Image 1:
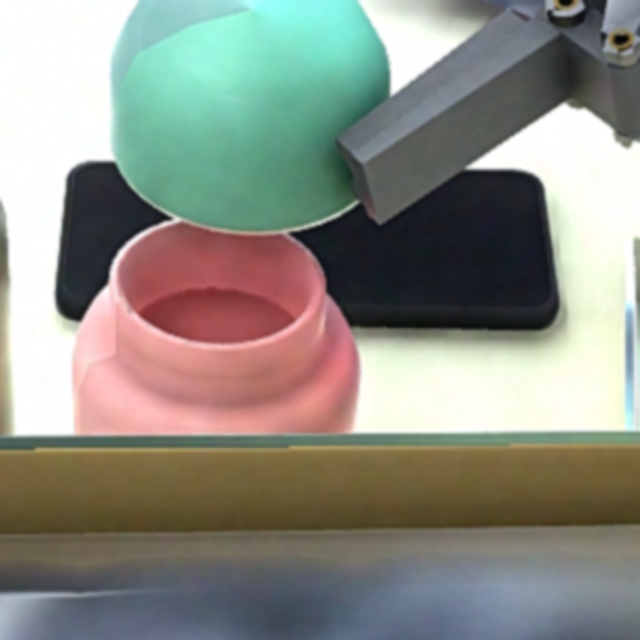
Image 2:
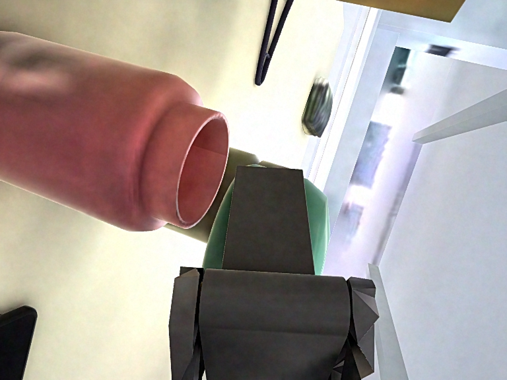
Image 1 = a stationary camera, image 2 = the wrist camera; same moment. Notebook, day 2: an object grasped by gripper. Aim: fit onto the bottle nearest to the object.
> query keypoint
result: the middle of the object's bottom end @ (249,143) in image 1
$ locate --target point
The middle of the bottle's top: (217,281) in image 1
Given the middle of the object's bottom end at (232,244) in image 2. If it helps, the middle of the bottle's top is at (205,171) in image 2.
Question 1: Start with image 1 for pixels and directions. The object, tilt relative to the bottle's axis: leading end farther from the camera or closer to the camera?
farther
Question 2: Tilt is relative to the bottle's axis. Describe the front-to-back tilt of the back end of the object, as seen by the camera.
Leaning toward the camera
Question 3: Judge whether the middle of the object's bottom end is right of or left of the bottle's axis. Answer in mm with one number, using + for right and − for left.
7.3
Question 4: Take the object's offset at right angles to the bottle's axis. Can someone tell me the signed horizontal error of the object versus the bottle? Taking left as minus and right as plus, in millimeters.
+7.3 mm
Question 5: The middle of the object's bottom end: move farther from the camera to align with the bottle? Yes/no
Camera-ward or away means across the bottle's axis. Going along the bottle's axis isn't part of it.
no
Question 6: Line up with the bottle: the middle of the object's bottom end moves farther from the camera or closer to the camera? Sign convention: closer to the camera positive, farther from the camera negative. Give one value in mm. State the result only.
25.9
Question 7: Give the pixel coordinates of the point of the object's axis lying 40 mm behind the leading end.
(250,12)
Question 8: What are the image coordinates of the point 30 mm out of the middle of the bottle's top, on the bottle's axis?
(218,183)
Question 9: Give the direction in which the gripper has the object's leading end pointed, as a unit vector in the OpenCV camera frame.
[-0.02, 0.69, 0.72]
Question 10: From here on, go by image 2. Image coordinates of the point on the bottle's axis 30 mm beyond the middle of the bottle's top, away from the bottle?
(264,191)
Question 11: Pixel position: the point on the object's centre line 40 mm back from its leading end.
(321,270)
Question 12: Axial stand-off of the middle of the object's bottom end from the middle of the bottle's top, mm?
24.5 mm
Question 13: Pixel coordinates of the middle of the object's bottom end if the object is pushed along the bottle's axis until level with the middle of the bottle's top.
(183,225)
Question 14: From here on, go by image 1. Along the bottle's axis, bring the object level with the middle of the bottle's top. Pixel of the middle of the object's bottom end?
(246,221)
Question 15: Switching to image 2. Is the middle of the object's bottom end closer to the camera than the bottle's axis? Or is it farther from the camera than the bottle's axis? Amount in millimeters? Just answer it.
closer, 1.9 mm
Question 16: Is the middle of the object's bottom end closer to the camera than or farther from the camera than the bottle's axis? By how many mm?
closer, 1.9 mm
